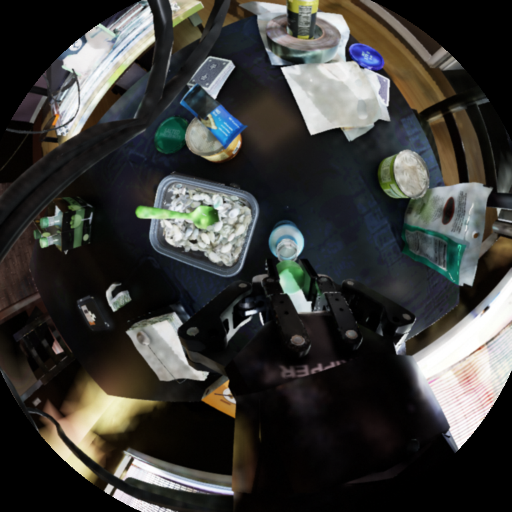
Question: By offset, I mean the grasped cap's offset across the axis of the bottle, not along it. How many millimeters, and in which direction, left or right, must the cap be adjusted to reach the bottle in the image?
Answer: 1.6 mm, right
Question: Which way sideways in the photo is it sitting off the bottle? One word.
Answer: left
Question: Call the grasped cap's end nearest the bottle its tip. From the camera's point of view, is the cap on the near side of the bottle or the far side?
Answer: The far side.
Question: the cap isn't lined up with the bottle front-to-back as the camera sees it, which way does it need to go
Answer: forward, toward the camera
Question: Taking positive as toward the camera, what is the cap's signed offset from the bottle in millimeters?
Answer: -8.3 mm
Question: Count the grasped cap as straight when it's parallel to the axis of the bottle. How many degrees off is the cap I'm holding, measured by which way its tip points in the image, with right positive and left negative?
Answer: -9.2°
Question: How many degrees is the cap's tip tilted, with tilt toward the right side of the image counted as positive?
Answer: -9.2°
